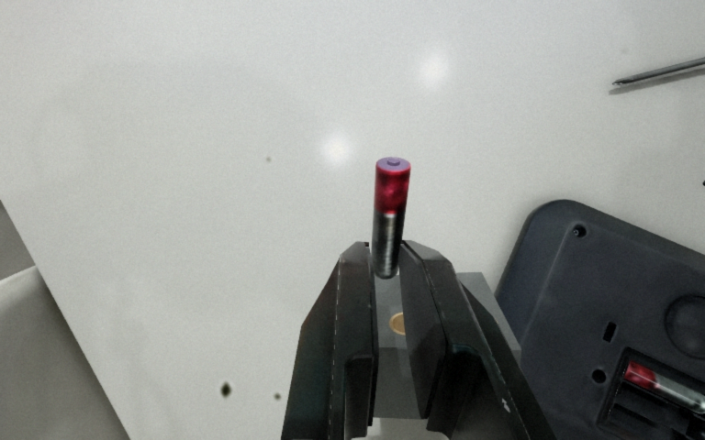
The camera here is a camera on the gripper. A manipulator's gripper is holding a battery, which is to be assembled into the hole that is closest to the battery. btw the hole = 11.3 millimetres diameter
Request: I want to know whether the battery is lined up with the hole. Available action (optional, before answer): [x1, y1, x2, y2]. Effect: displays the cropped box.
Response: [290, 110, 530, 350]
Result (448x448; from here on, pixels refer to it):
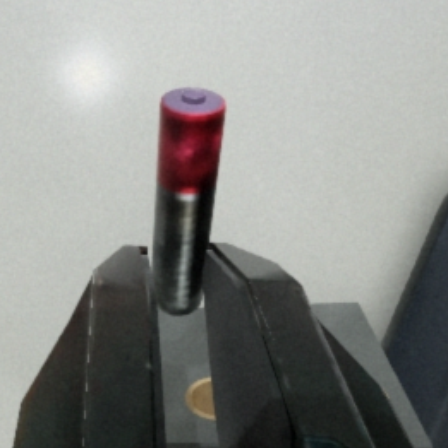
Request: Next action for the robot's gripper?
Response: Tilt the battery's tail end 8° left and 15° farther from the camera, pivoting on its leading end. Move the battery 6.9 mm right and 1.0 mm farther from the camera. Then push it straight in.
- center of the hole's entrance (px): (217, 397)
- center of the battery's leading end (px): (175, 299)
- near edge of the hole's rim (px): (219, 415)
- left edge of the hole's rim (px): (190, 398)
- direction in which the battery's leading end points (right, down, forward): [0.00, 0.81, 0.58]
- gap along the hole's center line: 25.0 mm
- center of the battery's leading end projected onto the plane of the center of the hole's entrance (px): (185, 401)
